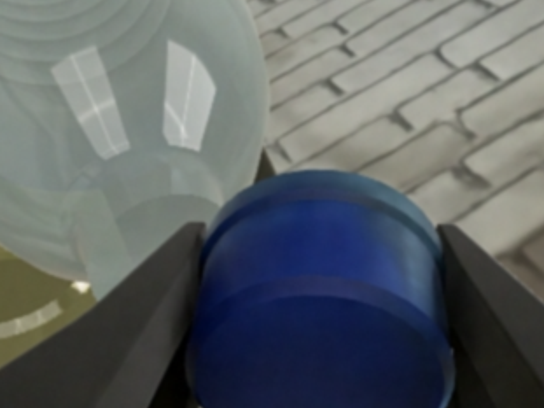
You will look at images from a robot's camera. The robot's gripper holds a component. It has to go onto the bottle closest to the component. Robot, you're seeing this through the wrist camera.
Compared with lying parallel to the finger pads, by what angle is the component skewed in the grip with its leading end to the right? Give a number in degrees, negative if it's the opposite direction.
1.4
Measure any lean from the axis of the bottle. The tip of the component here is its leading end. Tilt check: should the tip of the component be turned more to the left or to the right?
left
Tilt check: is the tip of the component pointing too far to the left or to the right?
right
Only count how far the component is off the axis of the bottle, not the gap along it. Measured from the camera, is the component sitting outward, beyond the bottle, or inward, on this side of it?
Inward
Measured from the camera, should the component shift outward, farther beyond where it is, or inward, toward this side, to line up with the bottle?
Outward
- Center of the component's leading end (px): (321, 267)
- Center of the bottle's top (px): (166, 260)
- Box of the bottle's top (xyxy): [87, 194, 238, 322]
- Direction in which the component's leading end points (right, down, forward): [0.06, -0.46, 0.88]
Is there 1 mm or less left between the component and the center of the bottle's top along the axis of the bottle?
No
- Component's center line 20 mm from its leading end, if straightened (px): (388, 368)
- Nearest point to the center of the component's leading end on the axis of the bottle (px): (205, 362)
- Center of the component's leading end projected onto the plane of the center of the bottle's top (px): (264, 181)
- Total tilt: 25.8°
